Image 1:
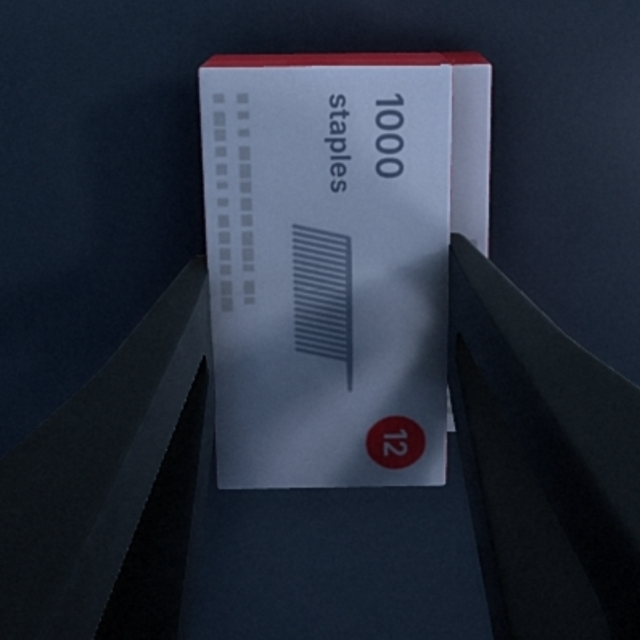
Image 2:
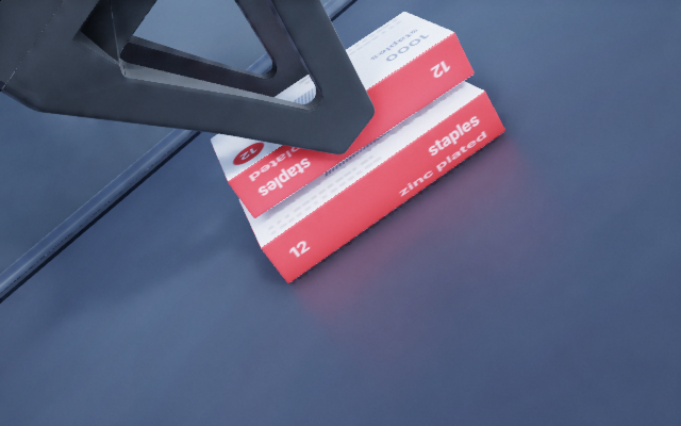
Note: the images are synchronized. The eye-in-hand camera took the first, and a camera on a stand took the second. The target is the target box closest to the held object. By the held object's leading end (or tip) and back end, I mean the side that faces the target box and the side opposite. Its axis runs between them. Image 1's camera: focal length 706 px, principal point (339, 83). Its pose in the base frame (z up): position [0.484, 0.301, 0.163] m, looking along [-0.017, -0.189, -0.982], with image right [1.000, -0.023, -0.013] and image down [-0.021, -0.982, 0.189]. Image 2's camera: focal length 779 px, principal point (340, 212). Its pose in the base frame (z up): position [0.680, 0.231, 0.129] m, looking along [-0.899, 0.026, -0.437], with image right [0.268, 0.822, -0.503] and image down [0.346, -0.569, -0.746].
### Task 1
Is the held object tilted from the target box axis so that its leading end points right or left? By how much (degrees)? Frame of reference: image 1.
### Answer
1 degree left
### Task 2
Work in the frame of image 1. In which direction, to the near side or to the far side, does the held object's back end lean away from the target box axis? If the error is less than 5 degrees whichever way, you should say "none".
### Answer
none
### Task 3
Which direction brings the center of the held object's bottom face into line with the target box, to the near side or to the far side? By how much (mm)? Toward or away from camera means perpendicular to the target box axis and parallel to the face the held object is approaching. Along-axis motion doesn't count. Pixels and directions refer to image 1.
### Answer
2 mm to the far side
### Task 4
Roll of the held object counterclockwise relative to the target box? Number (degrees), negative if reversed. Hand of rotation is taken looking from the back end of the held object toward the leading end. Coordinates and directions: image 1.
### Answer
-1
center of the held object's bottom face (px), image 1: (329, 253)
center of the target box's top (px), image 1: (382, 260)
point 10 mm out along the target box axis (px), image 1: (385, 287)
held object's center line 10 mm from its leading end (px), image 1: (329, 280)
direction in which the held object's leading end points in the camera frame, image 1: [-0.01, -0.17, 0.99]
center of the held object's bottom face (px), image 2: (345, 127)
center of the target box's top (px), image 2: (352, 148)
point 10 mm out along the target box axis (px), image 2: (333, 117)
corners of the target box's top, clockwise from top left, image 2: (236, 198), (431, 63), (487, 89), (258, 248)
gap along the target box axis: 2 mm
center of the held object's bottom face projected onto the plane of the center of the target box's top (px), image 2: (350, 134)
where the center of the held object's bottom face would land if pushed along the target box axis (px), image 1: (329, 247)
